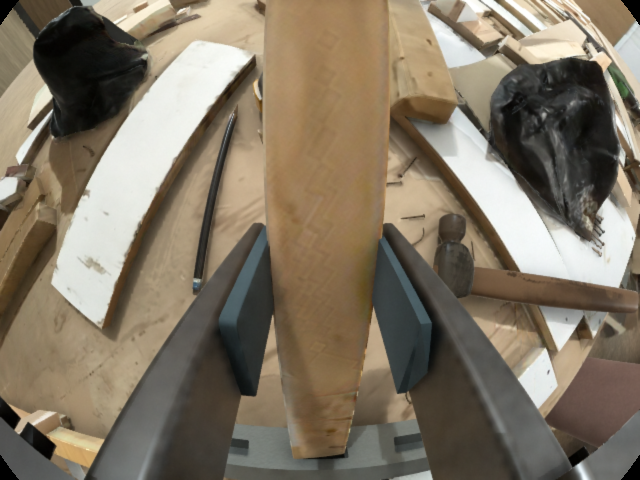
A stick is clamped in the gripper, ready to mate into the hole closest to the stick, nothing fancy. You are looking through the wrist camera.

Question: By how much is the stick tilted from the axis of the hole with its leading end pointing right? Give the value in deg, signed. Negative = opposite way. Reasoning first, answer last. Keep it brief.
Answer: Leading end at [318, 449]
50 mm back along its center line: [318, 415]
If it were straight, that would be at [319, 416]
The difference has a component of 0.5 px left
At about 2.05 px/mm, that's 0.5 / 2.05 = 0.2 mm
Its tail end leans asin(0.2 / 50) = 0° that way
=> 0
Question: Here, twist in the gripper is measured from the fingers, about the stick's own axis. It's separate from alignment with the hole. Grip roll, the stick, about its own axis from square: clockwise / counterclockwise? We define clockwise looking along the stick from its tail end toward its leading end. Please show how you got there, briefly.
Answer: Across its leading end, its midline runs from [292, 451] to [343, 446]
Square in the fingers, that would run from [292, 449] to [343, 449]
So it's rolled about 7° counterclockwise
=> counterclockwise
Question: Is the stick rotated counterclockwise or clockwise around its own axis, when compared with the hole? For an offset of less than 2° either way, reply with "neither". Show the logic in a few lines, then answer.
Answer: Across its leading end, its midline runs from [292, 451] to [343, 446]
Matched to the hole, that would run from [292, 449] to [343, 448]
So it's rolled about 6° counterclockwise
=> counterclockwise
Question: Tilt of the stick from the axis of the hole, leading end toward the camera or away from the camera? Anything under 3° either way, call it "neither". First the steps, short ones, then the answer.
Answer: If it were straight, the stick would be seen about 20° from end-on
It's seen about 21° from end-on
Its tail end leans 21 - 20 = 1° away from the camera, so its leading end points toward the camera
=> neither
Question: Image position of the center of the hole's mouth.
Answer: [322, 451]
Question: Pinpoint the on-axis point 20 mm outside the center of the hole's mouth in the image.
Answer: [322, 440]
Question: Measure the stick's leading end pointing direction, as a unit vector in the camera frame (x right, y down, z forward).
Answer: [-0.01, 0.92, 0.40]
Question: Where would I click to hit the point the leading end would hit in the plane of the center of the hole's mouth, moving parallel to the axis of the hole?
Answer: [318, 450]
